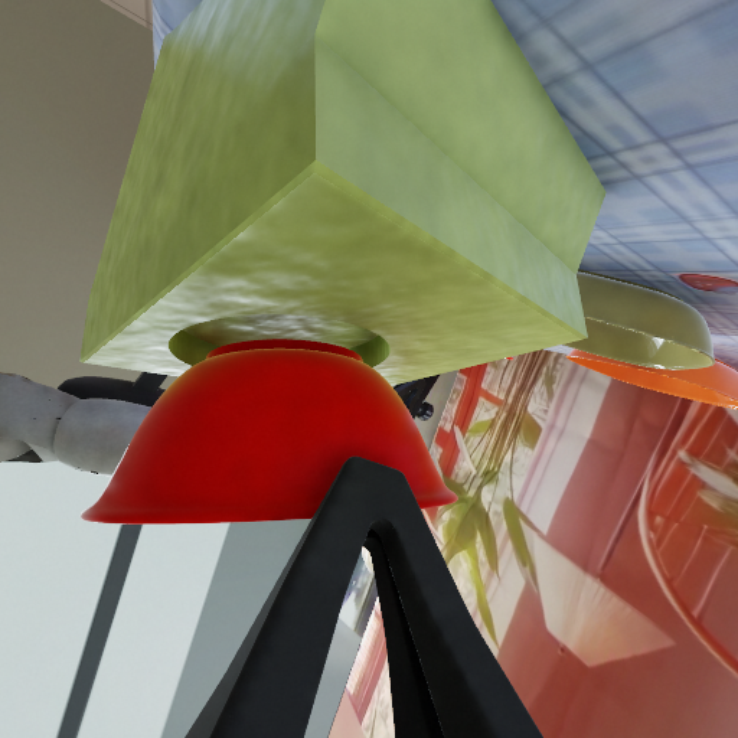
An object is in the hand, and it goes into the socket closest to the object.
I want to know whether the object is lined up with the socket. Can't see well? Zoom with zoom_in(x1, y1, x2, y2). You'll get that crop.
zoom_in(30, 160, 480, 610)
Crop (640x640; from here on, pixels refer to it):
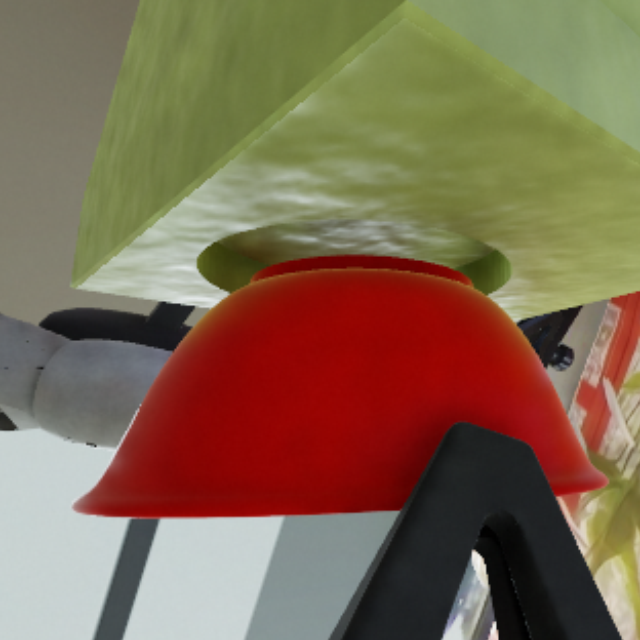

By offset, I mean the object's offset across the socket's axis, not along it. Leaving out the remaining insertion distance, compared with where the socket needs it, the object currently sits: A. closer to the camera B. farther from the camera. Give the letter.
A

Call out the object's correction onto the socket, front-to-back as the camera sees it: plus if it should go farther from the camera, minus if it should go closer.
+6.7 mm

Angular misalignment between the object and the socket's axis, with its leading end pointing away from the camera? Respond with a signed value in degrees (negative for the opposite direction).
-1

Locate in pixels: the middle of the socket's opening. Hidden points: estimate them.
(362, 278)

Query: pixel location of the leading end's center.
(365, 289)

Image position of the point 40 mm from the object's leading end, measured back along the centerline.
(362, 454)

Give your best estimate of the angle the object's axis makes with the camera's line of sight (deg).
75 degrees

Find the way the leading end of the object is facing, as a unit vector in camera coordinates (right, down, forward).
[-0.03, -0.97, 0.25]

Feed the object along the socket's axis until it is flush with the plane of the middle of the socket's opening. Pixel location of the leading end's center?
(365, 270)

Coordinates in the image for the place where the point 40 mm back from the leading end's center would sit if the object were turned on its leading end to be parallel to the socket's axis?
(363, 454)
